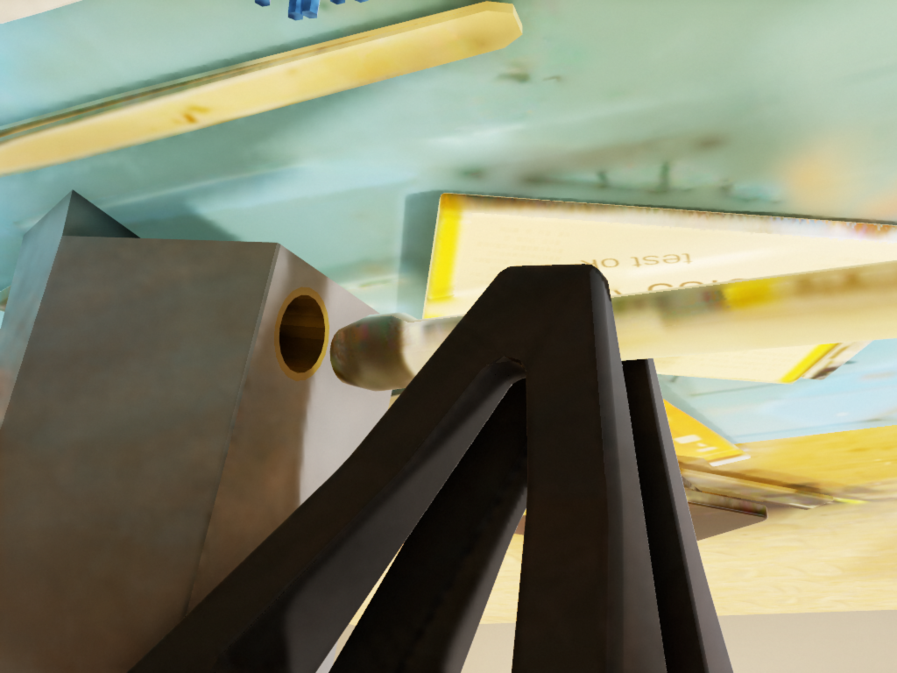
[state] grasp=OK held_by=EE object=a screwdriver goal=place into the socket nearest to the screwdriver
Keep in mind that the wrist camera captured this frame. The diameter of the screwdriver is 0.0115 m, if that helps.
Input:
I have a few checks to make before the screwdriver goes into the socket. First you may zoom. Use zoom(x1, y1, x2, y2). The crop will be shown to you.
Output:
zoom(190, 150, 500, 460)
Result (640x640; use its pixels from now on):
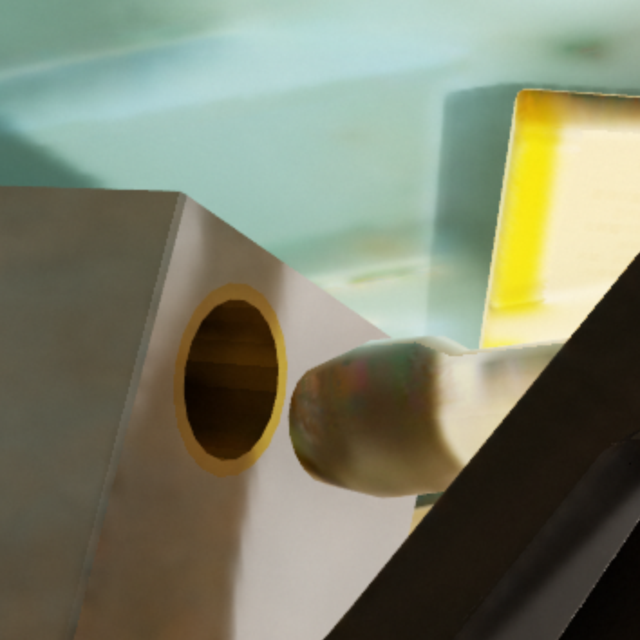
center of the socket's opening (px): [232, 380]
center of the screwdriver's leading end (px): [328, 424]
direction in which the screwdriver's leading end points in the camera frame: [-0.82, 0.09, 0.56]
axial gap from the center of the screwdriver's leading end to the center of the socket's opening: 8.9 mm
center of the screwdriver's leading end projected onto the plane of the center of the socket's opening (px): [229, 415]
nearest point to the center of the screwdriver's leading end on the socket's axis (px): [332, 388]
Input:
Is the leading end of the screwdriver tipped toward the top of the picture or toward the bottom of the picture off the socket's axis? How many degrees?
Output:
8.7° down
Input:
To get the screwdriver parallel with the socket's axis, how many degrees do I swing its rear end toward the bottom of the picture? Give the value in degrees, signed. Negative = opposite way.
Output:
8.7
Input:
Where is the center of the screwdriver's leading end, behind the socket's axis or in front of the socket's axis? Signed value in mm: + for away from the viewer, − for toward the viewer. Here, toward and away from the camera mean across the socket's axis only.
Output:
-0.1
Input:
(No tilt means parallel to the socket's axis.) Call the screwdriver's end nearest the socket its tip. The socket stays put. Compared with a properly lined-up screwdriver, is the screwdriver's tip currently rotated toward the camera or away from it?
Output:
The tip is rotated 8.5° away from the camera.
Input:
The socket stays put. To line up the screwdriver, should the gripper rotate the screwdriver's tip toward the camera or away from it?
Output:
Rotate the tip 8.5° toward the camera.
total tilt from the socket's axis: 12.1°
